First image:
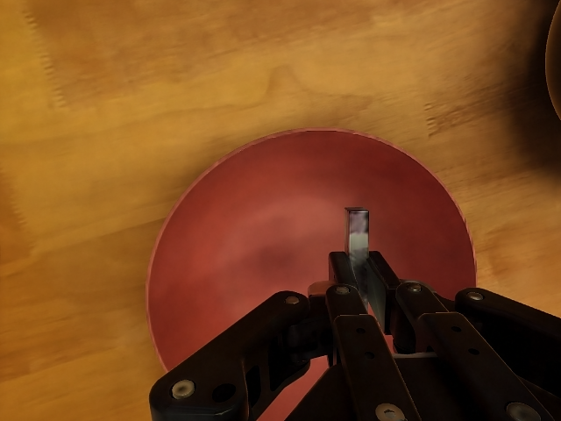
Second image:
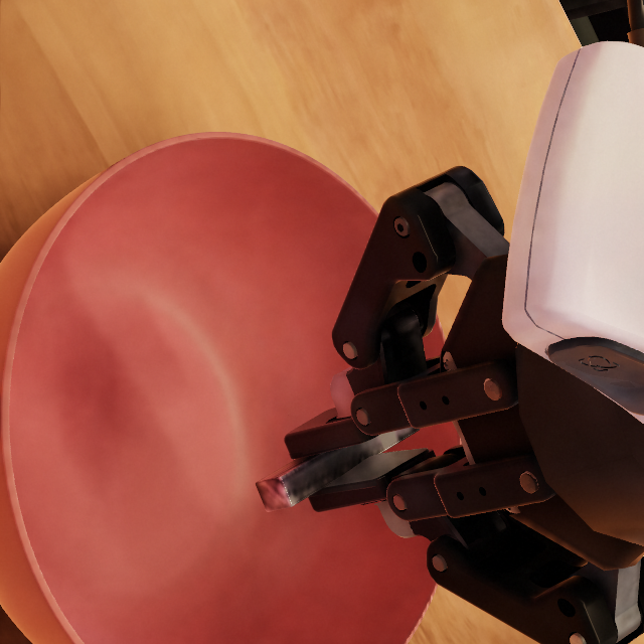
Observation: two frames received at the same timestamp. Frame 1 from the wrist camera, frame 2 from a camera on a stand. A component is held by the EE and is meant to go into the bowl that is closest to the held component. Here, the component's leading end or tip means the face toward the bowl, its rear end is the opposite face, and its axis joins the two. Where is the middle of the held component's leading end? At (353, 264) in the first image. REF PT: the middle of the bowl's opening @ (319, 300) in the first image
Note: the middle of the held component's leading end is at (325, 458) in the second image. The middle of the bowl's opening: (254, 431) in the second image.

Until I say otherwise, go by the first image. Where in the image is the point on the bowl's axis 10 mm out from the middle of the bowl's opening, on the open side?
(323, 309)
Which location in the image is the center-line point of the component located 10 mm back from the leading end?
(358, 270)
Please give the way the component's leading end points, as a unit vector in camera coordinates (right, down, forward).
[-0.02, -0.15, 0.99]
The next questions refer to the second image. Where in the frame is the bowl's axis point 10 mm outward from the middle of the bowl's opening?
(278, 428)
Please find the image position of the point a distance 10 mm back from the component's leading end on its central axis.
(349, 454)
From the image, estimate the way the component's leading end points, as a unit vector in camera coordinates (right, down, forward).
[-0.67, 0.18, 0.72]
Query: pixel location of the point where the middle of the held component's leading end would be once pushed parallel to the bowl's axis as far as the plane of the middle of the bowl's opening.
(318, 459)
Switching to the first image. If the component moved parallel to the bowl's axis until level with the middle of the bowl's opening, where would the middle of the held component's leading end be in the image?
(351, 262)
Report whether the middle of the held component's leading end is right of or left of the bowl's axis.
Right
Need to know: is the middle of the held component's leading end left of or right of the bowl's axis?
Right
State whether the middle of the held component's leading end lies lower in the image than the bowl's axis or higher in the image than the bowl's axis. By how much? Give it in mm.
Higher, 20 mm
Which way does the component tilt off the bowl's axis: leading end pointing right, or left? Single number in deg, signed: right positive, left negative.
4
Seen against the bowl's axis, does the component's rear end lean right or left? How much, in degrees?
Left, 4°
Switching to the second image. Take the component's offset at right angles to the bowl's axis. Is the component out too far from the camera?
Yes
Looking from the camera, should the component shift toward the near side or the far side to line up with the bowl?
Near side
